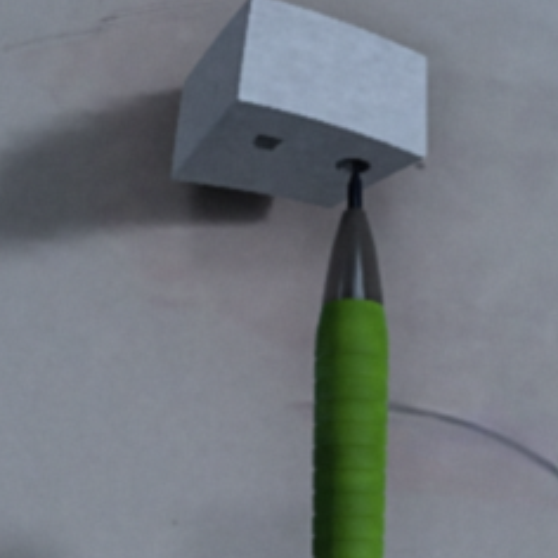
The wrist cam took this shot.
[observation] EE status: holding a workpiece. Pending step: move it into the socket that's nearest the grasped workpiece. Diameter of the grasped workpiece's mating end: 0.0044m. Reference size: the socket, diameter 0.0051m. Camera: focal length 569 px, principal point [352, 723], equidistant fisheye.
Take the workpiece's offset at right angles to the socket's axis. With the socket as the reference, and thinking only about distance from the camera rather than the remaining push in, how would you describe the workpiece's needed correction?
Further from the camera
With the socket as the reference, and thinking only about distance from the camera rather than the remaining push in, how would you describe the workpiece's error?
Closer to the camera than the target
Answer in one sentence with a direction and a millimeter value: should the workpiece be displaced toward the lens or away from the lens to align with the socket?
It should be displaced 4.0 mm away from the lens.
